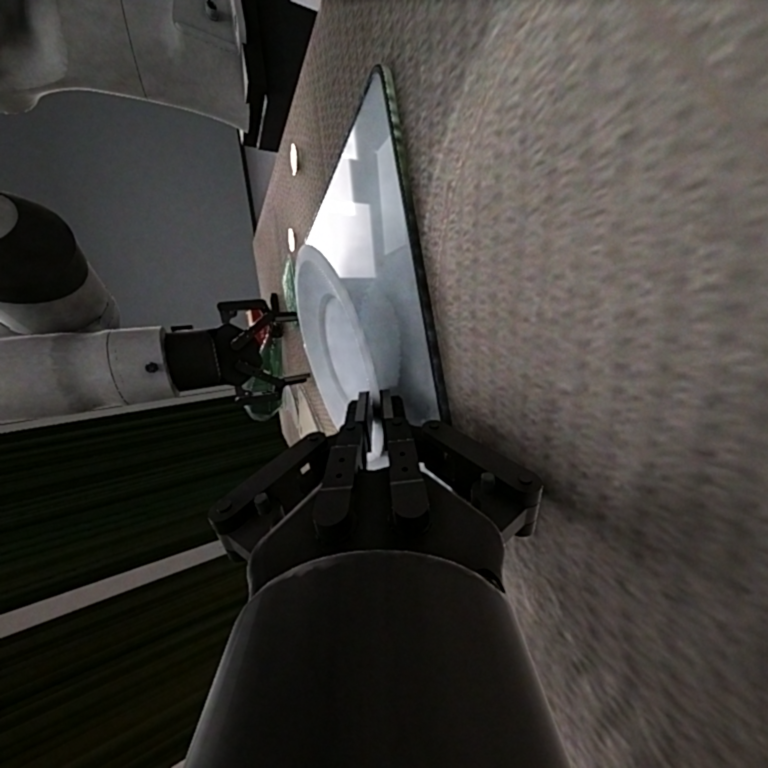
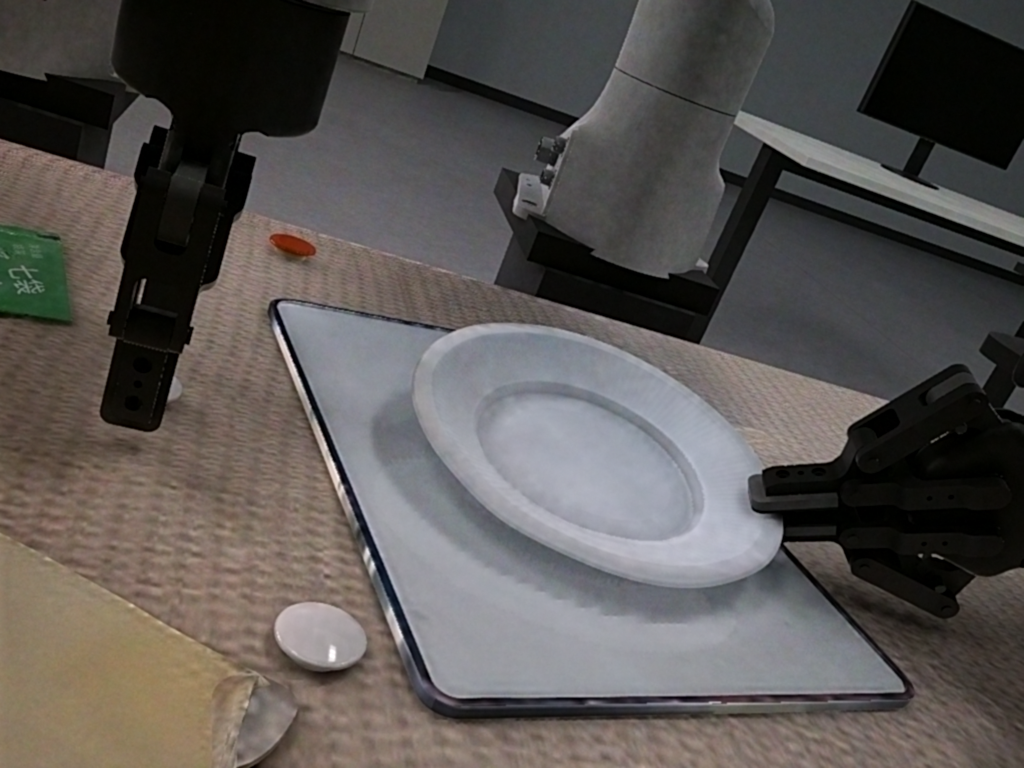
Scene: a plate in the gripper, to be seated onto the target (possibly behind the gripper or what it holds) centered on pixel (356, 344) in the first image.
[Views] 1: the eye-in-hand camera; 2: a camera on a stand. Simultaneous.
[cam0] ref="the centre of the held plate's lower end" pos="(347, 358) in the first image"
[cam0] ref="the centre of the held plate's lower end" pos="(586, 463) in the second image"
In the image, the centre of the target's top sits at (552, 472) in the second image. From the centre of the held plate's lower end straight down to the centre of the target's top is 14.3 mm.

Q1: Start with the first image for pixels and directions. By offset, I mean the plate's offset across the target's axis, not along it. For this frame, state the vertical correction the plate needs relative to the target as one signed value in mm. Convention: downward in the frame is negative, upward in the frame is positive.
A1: +12 mm
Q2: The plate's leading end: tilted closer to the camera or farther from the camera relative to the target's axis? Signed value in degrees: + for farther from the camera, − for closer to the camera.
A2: -2
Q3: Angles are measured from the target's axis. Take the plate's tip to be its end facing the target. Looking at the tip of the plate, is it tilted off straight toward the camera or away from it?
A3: Toward
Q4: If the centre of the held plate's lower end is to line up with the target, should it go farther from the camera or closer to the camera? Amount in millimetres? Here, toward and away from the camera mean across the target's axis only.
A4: farther, 8 mm
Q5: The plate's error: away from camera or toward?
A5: Toward the camera.
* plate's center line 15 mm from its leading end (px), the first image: (331, 363)
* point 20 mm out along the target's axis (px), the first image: (336, 346)
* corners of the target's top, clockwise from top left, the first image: (379, 60), (466, 552), (346, 474), (305, 246)
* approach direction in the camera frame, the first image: [0.88, -0.16, 0.44]
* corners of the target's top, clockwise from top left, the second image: (272, 299), (608, 361), (917, 695), (435, 703)
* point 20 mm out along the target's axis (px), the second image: (568, 437)
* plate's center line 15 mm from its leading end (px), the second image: (599, 438)
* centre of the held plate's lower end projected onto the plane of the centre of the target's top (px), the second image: (575, 488)
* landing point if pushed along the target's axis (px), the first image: (361, 356)
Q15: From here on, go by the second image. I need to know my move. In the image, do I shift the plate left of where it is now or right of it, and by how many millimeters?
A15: Left of it, 13 mm
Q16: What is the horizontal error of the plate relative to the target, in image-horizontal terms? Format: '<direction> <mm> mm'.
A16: right 13 mm
